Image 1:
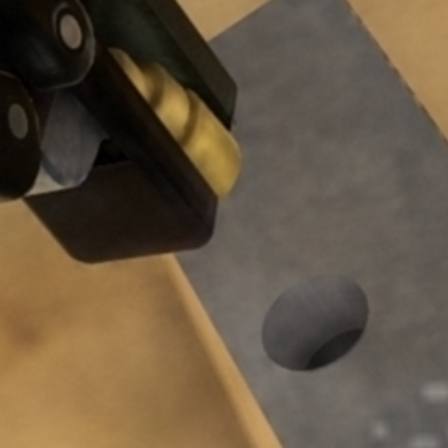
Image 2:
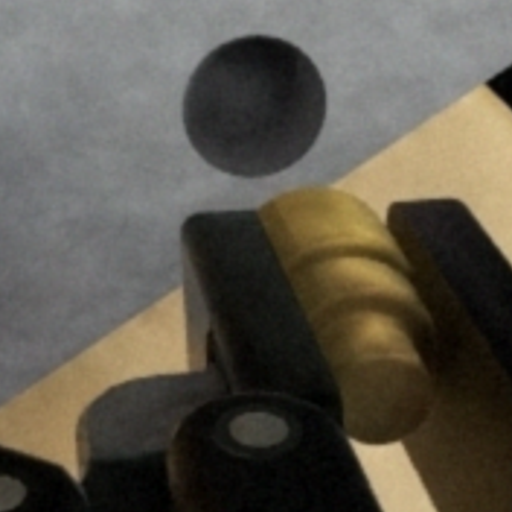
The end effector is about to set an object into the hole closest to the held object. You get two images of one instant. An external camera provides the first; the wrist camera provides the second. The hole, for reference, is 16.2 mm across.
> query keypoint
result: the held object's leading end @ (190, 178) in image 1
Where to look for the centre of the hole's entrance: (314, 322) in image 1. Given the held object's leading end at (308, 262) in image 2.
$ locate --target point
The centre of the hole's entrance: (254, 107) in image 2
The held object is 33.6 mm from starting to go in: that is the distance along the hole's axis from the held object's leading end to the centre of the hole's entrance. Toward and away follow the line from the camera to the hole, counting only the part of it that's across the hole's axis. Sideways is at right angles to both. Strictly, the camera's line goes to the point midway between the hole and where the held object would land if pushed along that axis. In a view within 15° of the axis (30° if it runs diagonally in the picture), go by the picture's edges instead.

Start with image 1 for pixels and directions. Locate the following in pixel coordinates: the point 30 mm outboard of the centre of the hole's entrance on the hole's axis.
(226, 202)

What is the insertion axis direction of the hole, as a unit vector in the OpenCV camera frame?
[0.43, 0.57, 0.70]

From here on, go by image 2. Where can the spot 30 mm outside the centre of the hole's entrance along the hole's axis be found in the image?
(321, 205)

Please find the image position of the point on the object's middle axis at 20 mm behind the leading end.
(367, 372)

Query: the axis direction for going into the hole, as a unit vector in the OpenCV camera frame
[-0.04, -0.23, 0.97]

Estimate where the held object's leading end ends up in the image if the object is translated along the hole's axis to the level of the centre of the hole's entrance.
(236, 142)

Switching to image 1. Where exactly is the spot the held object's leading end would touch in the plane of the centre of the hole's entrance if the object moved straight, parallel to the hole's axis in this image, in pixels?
(290, 312)

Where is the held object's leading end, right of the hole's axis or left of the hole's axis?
Left

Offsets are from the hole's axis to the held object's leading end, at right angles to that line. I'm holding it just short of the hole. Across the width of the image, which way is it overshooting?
To the left.

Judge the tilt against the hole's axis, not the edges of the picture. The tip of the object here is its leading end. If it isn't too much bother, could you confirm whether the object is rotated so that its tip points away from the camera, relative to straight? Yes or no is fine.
No

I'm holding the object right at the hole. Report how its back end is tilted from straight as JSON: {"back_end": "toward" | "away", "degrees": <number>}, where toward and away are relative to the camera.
{"back_end": "away", "degrees": 2}

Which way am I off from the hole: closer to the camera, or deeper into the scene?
Deeper into the scene.

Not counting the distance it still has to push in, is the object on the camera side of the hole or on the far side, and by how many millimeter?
On the far side, 4.0 mm.

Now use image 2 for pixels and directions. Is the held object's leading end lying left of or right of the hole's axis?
Left

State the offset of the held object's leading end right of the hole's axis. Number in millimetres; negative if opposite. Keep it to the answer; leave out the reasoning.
-1.9

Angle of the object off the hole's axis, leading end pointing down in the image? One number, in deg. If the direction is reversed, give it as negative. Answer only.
-4
